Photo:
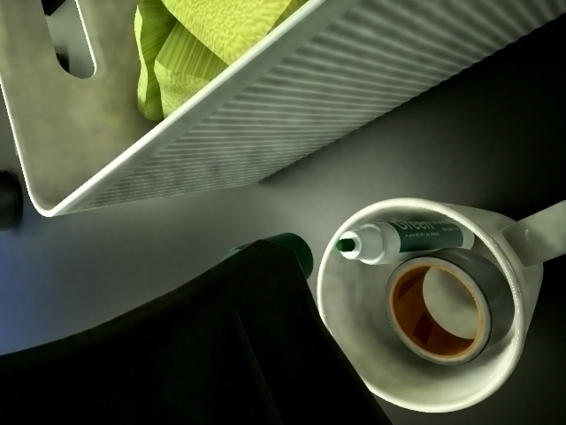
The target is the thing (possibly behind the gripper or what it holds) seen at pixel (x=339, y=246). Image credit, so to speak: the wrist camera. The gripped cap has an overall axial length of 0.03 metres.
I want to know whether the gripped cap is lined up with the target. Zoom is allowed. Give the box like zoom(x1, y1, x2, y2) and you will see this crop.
zoom(260, 200, 390, 330)
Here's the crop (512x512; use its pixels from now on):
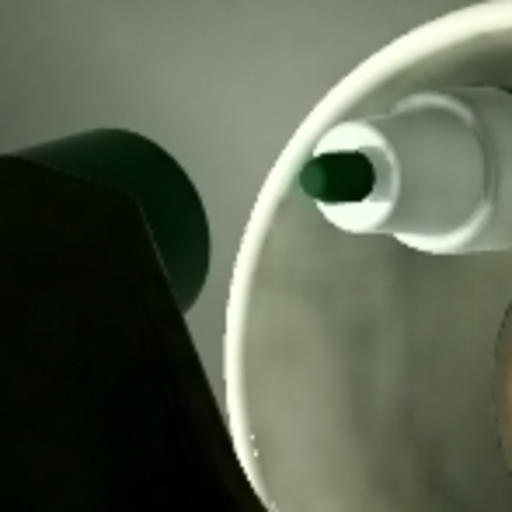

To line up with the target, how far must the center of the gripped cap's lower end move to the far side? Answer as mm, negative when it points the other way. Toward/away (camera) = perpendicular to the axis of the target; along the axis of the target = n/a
2.5

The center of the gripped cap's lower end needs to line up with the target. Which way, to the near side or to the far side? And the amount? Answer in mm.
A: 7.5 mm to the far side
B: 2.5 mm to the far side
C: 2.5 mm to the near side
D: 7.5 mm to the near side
B

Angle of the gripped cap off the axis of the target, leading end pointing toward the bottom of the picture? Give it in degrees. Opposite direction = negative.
-7.3

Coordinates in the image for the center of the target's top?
x=312, y=180

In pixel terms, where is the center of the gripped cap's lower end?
x=125, y=228

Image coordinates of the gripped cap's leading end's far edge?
x=47, y=246

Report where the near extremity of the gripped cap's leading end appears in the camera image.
x=209, y=208

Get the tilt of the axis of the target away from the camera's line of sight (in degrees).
32.6

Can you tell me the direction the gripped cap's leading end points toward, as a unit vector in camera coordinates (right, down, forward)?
[0.58, -0.19, 0.79]

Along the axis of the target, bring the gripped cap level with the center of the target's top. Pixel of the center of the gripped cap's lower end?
x=334, y=179

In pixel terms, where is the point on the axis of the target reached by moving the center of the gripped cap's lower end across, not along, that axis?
x=101, y=229
